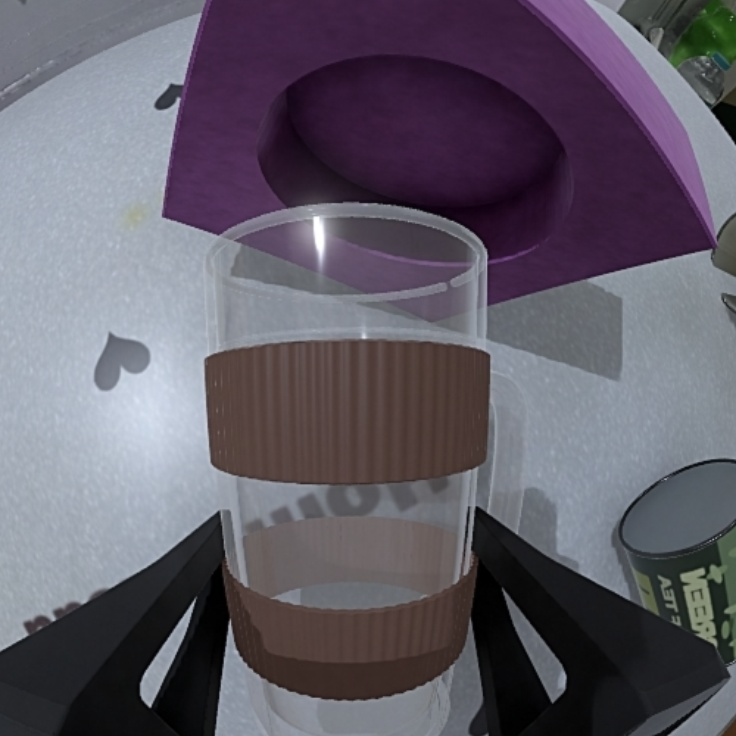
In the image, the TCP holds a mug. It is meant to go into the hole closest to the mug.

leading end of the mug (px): (345, 263)
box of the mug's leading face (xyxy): [203, 201, 486, 296]
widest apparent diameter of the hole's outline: 321 px
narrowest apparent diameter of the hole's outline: 205 px
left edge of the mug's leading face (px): (209, 269)
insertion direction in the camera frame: [0.23, -0.97, 0.11]
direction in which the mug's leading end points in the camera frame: [-0.02, -1.00, -0.05]
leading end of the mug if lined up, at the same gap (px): (399, 243)
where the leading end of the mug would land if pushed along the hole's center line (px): (359, 210)
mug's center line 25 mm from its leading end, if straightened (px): (322, 352)

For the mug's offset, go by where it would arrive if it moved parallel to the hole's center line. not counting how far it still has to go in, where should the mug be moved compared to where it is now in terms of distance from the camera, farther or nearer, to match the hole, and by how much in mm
nearer, 15.7 mm

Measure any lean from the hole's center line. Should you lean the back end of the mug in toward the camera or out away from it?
toward

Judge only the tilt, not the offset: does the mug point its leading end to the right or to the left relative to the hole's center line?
left
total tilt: 17 degrees
